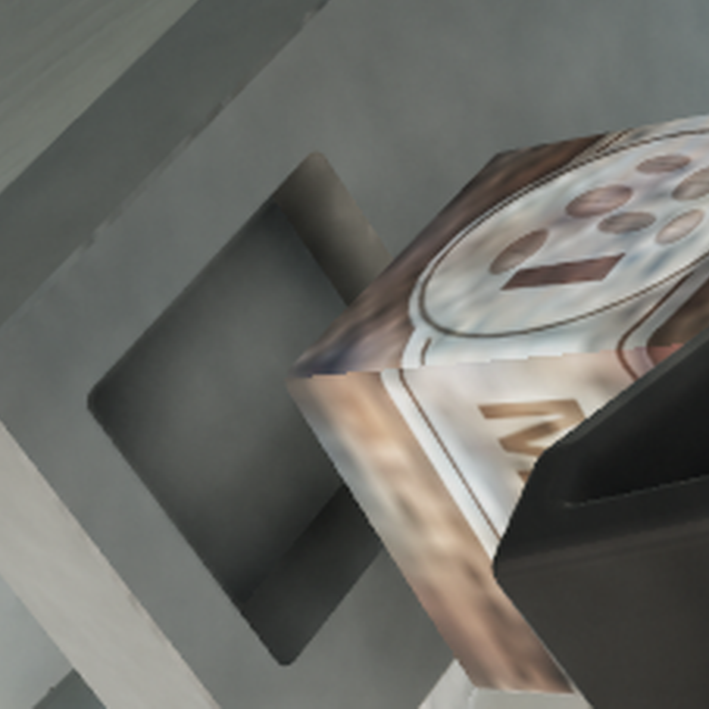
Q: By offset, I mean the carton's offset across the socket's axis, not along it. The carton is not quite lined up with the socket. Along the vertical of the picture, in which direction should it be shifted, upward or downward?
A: Downward

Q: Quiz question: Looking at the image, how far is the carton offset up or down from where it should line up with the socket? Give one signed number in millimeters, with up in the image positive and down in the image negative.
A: +1.4 mm

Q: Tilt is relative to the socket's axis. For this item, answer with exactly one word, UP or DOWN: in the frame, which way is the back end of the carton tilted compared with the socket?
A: UP

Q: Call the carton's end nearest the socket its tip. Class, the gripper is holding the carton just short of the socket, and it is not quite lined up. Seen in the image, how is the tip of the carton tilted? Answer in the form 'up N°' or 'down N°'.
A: down 7°

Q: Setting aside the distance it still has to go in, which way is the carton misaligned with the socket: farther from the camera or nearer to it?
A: Farther

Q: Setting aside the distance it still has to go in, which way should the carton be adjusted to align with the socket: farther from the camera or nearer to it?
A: Nearer

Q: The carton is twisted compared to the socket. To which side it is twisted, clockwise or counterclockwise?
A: Clockwise
